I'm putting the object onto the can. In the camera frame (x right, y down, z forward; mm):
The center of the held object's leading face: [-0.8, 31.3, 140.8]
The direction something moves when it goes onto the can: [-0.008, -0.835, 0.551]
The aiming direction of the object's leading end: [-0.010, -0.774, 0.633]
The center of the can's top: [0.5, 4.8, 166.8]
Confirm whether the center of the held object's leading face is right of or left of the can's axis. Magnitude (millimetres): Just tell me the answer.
1.6 mm left
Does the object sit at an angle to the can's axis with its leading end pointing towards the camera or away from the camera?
Away
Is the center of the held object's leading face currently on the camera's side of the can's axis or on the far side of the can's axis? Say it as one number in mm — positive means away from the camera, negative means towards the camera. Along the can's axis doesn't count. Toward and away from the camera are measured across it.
-7.0
